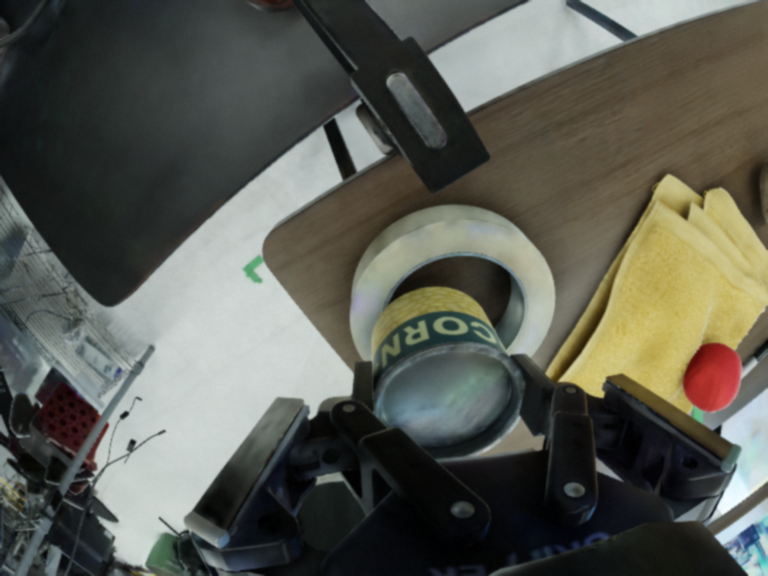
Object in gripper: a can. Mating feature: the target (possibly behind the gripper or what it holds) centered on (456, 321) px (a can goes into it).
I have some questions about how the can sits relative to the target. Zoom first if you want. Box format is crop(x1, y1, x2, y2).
crop(270, 180, 630, 540)
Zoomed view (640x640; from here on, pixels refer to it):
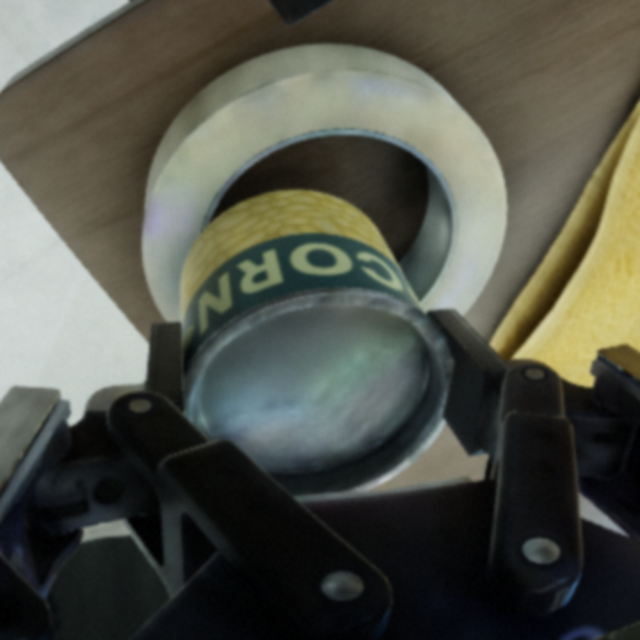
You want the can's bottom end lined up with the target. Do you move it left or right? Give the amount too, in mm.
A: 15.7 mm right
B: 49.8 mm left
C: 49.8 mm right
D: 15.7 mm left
A
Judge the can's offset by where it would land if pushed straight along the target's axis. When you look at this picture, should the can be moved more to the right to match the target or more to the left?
right
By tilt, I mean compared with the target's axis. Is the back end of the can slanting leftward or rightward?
It slants rightward.
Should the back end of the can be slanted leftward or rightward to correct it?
It should be slanted leftward.
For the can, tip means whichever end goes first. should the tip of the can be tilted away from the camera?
no
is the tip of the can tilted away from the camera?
yes
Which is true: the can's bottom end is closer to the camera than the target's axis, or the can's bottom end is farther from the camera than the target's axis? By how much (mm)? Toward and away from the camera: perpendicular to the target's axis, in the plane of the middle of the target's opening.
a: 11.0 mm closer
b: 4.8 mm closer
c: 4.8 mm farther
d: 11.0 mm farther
c
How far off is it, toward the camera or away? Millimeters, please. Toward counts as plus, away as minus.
-4.8 mm
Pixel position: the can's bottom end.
(287, 286)
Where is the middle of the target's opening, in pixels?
(332, 251)
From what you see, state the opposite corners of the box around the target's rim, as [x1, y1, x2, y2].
[203, 133, 452, 346]
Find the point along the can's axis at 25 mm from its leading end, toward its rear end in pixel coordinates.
(300, 335)
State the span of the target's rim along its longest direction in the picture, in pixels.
253
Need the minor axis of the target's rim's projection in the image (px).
206
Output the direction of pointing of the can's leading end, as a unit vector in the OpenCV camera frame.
[-0.03, -0.40, 0.92]
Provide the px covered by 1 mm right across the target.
3.3
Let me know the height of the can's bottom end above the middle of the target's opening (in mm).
4.8
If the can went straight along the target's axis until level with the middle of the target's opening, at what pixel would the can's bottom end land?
(285, 277)
